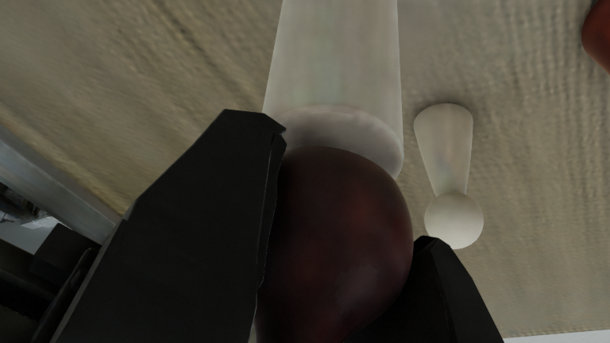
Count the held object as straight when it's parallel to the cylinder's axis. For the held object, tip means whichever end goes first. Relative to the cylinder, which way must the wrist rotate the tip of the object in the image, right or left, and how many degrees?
Left, 8 degrees
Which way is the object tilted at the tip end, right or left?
Right
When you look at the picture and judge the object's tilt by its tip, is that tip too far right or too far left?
The tip is too far right.
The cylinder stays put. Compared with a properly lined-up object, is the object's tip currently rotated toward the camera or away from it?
The tip is rotated 5° away from the camera.
